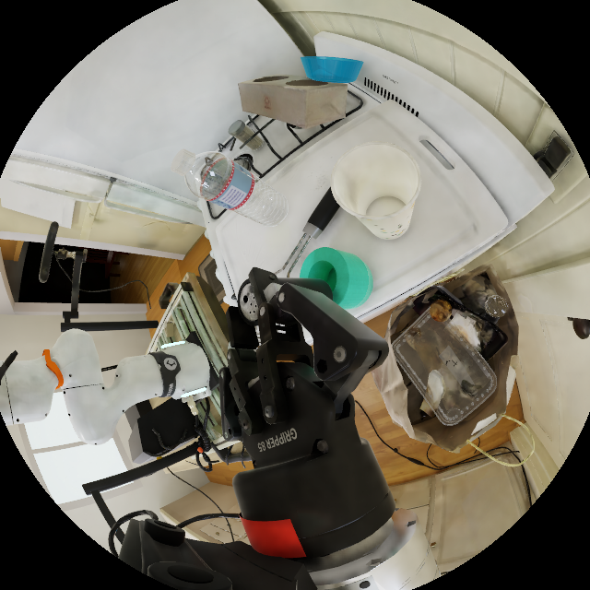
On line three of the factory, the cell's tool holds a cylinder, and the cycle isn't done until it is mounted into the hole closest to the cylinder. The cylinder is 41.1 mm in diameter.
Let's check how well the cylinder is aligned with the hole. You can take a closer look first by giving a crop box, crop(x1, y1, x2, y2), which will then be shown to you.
crop(220, 200, 380, 360)
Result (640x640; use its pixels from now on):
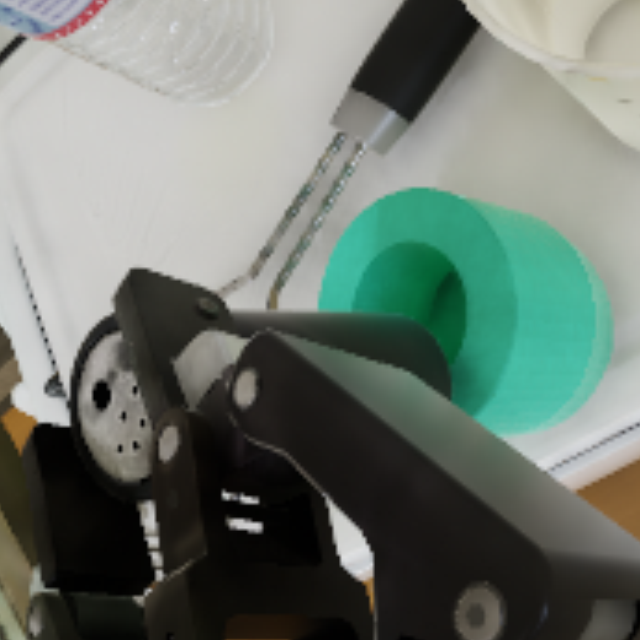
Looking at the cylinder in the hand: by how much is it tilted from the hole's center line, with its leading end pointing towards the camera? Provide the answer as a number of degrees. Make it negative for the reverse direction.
-8
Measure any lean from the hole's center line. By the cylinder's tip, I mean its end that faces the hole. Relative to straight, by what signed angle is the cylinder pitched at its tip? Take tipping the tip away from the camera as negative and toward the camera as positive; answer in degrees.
-8°
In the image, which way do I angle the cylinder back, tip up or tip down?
Tip down
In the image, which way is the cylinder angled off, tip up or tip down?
Tip up
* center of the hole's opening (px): [406, 315]
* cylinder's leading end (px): [389, 386]
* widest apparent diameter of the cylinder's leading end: 148 px
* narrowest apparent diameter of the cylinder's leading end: 123 px
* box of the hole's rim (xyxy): [351, 241, 467, 390]
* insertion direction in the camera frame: [0.73, 0.00, 0.68]
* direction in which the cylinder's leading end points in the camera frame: [0.63, -0.04, 0.77]
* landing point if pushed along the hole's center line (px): [404, 386]
